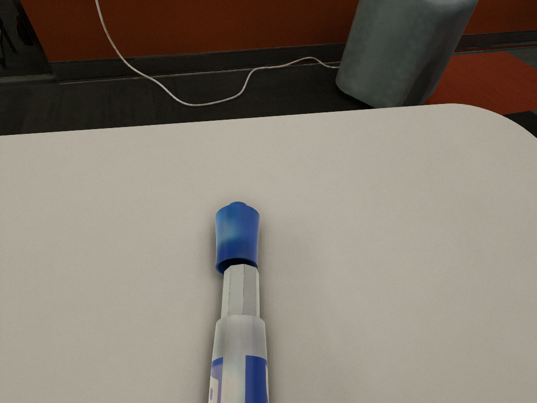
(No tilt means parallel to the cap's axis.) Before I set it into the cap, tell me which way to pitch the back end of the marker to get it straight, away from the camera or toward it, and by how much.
Away from the camera by 2.2°

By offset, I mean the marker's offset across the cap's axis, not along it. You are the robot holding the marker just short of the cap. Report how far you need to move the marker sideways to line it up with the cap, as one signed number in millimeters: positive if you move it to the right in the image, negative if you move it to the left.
-1.9 mm

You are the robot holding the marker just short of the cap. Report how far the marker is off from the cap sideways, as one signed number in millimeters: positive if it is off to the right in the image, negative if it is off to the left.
+1.9 mm

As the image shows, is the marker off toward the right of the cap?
Yes
